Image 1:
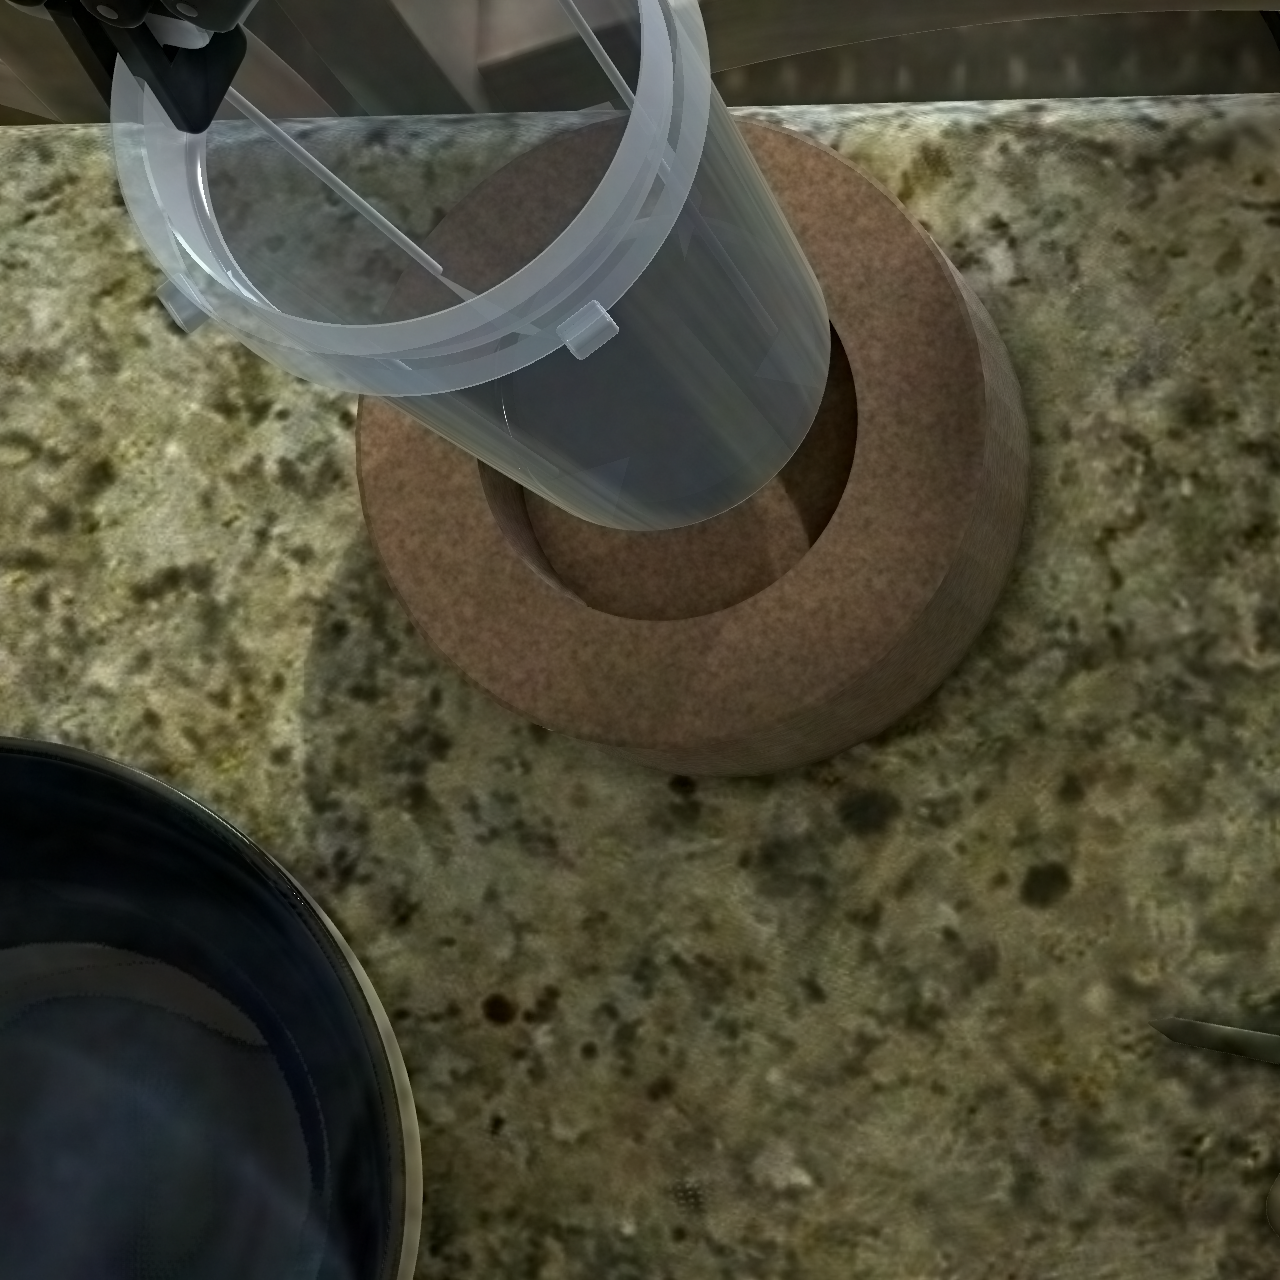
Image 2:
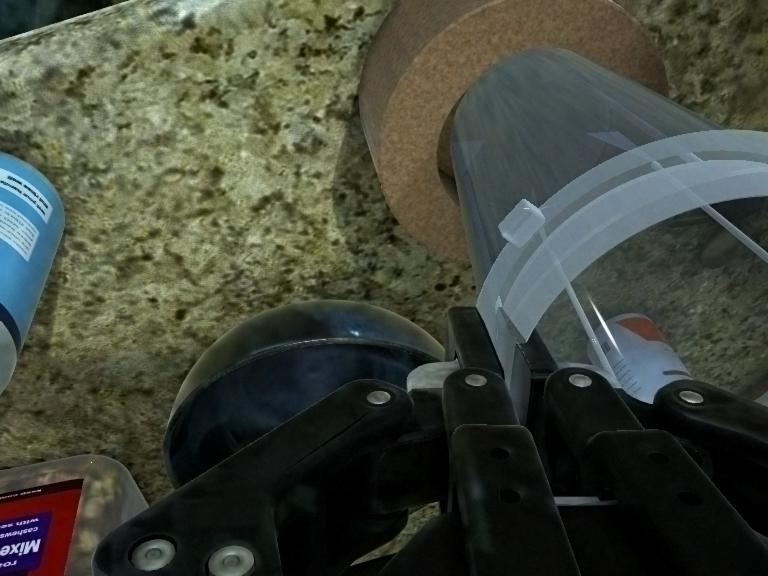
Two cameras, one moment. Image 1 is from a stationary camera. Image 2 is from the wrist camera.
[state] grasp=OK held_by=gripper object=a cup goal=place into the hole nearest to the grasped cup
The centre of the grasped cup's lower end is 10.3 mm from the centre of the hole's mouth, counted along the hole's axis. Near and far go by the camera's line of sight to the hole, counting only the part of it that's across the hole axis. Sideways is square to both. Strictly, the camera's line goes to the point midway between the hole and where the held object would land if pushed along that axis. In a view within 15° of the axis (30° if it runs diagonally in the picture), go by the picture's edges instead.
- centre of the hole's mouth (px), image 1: (664, 426)
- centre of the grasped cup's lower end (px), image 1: (662, 363)
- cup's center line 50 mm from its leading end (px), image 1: (586, 283)
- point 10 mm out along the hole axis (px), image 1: (653, 417)
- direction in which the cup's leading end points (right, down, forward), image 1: [0.30, 0.25, 0.92]
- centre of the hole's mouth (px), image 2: (524, 146)
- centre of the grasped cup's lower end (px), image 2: (533, 133)
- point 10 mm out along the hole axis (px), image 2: (532, 156)
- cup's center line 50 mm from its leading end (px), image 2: (568, 181)
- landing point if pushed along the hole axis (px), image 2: (525, 123)
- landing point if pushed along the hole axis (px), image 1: (673, 373)
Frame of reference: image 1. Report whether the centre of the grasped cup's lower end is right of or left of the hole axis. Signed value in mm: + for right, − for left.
+2
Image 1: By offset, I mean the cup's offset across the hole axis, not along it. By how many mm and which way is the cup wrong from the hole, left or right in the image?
2 mm right
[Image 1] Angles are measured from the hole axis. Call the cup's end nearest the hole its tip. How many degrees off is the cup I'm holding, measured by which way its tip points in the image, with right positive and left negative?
4°
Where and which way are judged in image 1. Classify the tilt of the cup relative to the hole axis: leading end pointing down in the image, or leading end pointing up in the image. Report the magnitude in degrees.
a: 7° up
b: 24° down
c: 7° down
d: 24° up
c
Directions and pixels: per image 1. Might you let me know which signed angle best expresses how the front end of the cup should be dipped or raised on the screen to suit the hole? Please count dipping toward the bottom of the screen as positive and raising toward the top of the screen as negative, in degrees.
-7°
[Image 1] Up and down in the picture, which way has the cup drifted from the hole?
Up
